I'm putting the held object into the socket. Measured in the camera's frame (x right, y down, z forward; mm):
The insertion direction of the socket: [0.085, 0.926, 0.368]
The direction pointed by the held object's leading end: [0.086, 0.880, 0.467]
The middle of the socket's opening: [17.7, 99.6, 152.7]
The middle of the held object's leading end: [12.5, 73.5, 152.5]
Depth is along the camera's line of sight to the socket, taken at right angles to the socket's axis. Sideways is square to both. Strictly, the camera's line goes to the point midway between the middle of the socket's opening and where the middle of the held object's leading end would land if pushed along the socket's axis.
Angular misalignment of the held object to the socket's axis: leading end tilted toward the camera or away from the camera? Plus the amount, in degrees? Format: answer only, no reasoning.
Away, 6°
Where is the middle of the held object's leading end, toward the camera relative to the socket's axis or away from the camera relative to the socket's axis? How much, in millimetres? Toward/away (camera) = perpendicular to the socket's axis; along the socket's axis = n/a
Away, 9.3 mm
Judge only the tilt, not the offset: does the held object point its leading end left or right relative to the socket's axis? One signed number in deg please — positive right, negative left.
0
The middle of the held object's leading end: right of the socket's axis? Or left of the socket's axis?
Left
